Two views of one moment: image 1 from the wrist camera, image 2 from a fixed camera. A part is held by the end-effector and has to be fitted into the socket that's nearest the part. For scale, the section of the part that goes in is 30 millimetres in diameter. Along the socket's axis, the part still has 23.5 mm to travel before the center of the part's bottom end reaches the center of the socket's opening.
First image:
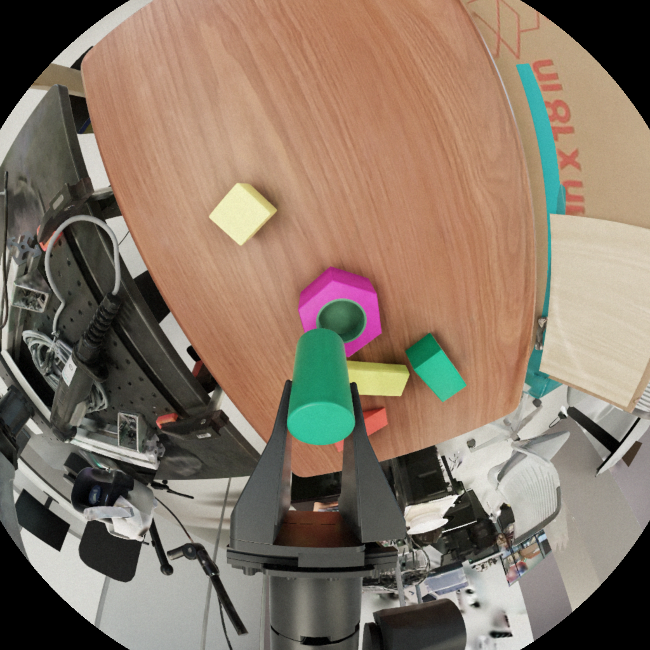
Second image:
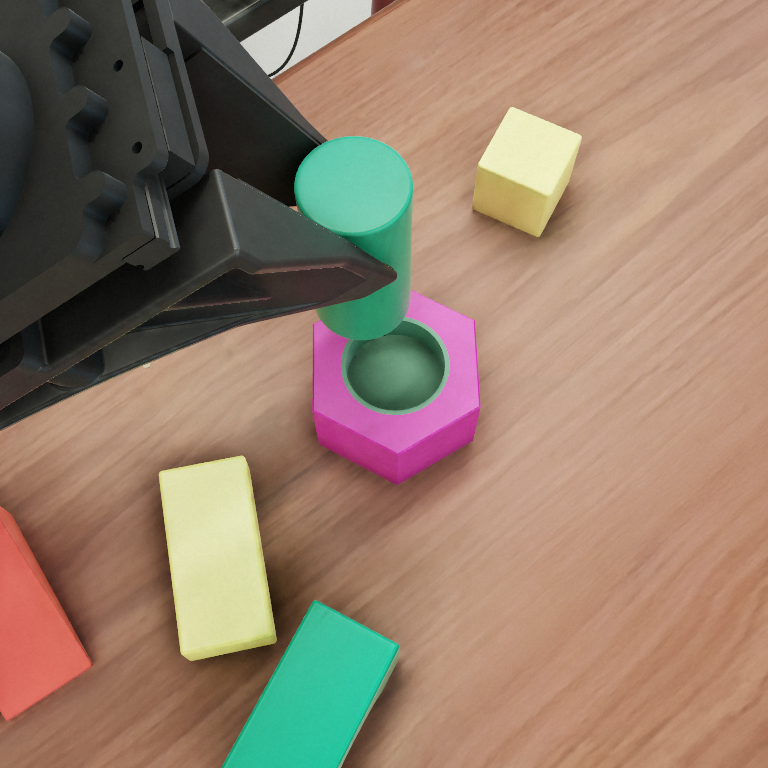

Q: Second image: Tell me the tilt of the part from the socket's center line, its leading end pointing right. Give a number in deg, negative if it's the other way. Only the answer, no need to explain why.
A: -0.7
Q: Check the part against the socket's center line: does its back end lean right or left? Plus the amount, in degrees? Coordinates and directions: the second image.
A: Right, 0.7 degrees
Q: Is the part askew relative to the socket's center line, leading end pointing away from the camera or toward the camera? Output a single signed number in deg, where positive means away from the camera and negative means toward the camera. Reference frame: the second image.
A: -0.3
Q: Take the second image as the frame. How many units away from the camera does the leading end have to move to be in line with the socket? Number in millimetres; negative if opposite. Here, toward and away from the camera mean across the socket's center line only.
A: -12
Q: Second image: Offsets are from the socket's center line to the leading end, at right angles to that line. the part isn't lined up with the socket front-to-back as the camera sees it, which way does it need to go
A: forward, toward the camera
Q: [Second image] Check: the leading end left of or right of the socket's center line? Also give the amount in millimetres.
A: Left, 10 mm
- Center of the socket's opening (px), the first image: (341, 322)
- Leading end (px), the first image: (320, 348)
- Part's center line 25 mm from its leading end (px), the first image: (320, 374)
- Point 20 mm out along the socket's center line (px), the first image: (344, 337)
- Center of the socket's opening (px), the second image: (395, 364)
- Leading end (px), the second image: (361, 297)
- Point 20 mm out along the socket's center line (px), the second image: (395, 337)
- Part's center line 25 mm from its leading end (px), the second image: (360, 256)
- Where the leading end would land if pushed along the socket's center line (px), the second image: (363, 331)
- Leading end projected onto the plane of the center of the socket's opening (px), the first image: (320, 329)
